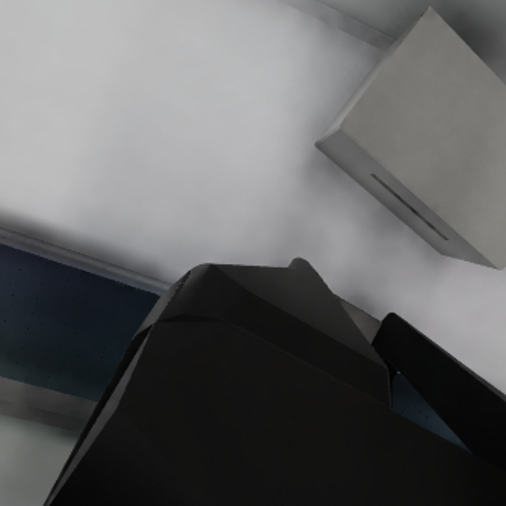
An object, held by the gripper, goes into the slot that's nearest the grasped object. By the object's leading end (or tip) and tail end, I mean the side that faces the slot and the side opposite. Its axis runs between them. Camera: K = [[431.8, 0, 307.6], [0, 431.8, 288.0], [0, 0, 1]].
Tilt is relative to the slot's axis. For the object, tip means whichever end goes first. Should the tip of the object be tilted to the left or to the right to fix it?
The tip should be tilted to the right.
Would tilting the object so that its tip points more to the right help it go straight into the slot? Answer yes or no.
yes
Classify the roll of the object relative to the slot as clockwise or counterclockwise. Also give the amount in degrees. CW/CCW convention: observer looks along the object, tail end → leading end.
12° counterclockwise
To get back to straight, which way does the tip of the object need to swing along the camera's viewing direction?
Toward the camera
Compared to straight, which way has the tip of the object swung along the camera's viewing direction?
Away from the camera
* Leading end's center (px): (339, 297)
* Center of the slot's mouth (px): (410, 208)
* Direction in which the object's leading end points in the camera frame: [0.50, -0.86, 0.07]
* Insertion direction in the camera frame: [0.61, -0.79, -0.06]
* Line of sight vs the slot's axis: 77°
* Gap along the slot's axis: 31.4 mm
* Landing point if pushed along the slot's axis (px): (411, 205)
